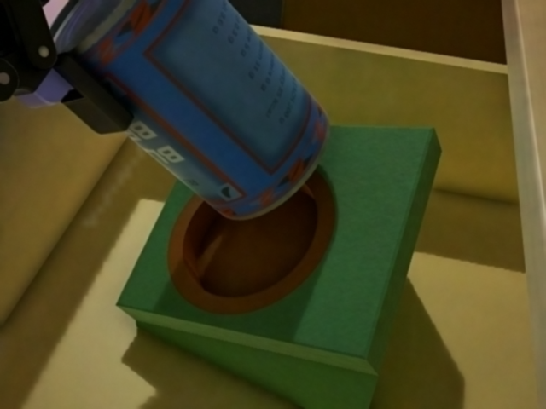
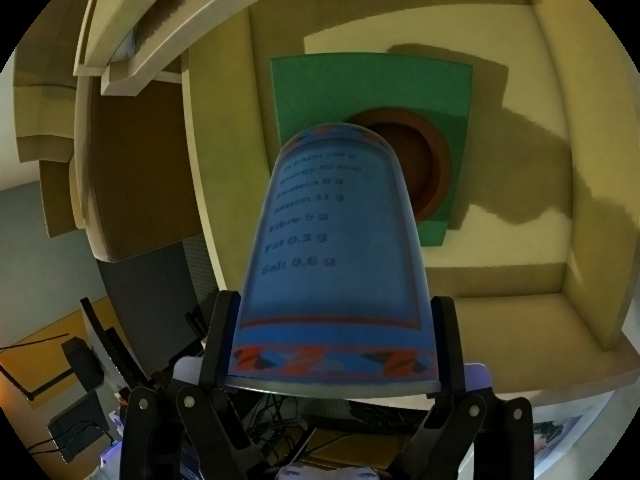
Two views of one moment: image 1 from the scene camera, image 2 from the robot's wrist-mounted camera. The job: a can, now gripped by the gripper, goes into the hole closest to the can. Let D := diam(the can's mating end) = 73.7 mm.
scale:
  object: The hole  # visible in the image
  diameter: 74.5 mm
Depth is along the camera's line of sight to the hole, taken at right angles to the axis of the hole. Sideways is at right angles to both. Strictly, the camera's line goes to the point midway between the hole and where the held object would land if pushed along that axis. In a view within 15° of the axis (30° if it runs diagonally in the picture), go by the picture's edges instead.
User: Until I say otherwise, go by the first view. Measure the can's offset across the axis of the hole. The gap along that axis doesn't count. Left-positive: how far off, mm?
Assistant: -30 mm

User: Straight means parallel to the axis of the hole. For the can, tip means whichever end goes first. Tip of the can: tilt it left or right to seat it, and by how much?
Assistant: Left by 10°

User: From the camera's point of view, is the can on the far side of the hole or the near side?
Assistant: The far side

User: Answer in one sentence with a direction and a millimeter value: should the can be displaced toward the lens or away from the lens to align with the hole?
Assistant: It should be displaced 16 mm toward the lens.

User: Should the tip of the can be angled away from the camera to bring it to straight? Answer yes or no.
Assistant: yes
